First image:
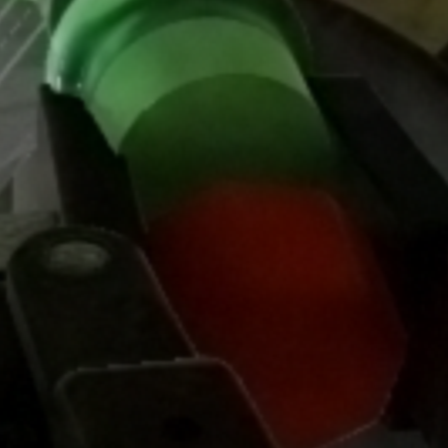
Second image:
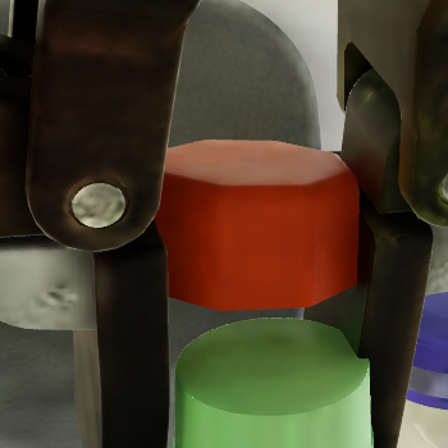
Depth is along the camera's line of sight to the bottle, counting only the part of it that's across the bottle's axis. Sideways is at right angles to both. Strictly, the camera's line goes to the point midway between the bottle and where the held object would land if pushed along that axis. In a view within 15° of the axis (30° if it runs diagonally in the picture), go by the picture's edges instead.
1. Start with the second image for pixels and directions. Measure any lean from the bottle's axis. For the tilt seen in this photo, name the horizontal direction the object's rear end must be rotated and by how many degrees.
Left, 2°
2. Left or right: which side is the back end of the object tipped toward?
Right
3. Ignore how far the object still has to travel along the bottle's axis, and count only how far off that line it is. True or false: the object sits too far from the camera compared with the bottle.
True
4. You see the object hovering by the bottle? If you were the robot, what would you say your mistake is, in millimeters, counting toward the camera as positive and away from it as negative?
-7 mm
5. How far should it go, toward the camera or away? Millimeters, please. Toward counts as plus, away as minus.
+7 mm
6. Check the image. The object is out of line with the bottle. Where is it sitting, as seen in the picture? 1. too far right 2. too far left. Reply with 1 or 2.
2
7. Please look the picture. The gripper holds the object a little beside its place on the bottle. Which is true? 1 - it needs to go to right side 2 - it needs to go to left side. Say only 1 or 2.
1
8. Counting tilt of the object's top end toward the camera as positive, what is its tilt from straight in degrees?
-8°
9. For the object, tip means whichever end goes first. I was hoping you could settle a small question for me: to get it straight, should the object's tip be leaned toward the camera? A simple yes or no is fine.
No
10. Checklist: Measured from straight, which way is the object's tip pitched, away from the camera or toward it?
The tip is pitched 8° toward the camera.
